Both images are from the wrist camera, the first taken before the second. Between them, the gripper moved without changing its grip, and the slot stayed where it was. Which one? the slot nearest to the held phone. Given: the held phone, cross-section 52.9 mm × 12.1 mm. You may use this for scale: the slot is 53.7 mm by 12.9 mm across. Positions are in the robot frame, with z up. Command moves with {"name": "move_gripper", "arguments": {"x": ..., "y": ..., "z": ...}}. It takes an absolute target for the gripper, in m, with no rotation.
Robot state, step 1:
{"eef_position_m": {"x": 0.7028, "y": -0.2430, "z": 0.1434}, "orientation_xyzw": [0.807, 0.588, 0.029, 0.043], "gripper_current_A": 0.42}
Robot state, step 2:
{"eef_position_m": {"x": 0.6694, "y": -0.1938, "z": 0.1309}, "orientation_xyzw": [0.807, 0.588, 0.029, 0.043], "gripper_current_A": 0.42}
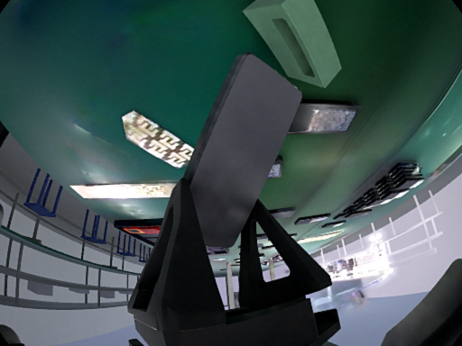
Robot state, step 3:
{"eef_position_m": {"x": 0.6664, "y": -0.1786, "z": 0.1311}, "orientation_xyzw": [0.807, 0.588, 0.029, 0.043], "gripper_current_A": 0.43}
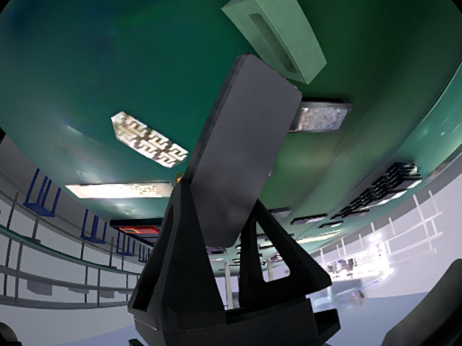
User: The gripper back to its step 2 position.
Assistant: {"name": "move_gripper", "arguments": {"x": 0.6694, "y": -0.1938, "z": 0.1309}}
